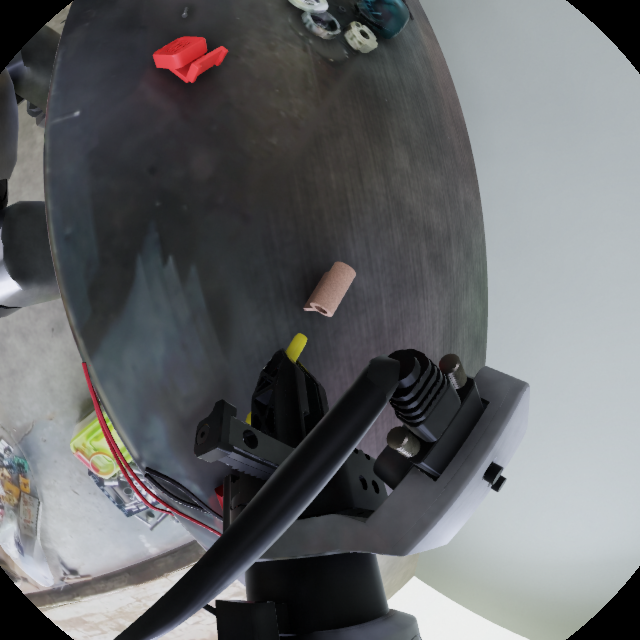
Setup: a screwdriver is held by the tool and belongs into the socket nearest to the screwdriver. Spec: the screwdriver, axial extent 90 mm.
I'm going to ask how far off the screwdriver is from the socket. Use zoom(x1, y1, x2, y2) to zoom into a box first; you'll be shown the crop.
zoom(260, 290, 360, 390)
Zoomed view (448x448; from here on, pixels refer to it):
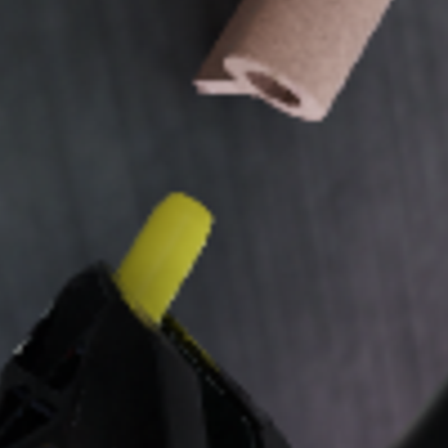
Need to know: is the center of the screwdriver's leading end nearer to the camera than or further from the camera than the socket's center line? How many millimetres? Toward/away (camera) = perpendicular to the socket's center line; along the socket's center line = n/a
Hard to tell from this view: probably between 7 mm nearer and 4 mm further. A closer look or another angle would help.
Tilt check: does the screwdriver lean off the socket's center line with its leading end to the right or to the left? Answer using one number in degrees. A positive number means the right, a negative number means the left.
0
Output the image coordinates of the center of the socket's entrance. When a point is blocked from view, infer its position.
(272, 88)
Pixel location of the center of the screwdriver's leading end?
(191, 207)
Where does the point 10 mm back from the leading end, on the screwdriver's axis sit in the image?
(155, 267)
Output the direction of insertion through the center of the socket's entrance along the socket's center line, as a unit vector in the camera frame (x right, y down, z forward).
[0.50, -0.84, 0.22]
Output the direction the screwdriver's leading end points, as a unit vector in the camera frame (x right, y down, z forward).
[0.47, -0.80, 0.38]
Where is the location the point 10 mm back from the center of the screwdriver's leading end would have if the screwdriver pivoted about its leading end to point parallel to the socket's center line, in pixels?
(154, 269)
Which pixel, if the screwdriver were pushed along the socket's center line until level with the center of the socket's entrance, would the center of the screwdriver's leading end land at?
(267, 79)
